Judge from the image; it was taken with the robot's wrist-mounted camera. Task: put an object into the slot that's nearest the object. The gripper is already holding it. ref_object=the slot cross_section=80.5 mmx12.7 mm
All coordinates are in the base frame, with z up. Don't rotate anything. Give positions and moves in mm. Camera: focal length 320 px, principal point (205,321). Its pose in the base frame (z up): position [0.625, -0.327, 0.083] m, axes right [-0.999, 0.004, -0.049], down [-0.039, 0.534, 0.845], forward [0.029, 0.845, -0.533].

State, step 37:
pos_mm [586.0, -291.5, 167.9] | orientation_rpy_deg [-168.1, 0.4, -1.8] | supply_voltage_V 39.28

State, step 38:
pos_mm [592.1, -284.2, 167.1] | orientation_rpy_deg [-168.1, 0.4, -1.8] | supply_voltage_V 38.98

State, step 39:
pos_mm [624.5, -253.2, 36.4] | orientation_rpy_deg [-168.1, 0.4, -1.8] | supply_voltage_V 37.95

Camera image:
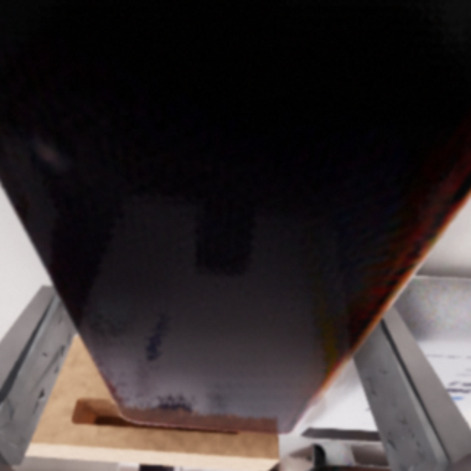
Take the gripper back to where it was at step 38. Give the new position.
[592.1, -284.2, 167.1]
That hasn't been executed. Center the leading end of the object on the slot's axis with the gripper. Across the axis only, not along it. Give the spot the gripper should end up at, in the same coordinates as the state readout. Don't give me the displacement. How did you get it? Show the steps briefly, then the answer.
Now at [624.5, -253.2, 36.4]
Move by [24.5, 0.0, -2.1]
x: 624.5 + 24.5 = 649.0
y: -253.2 + 0.0 = -253.2
z: 36.4 - 2.1 = 34.3
So: [649.0, -253.2, 34.3]
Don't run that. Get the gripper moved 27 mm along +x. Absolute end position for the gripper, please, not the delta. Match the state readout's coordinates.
[651.5, -253.2, 36.4]
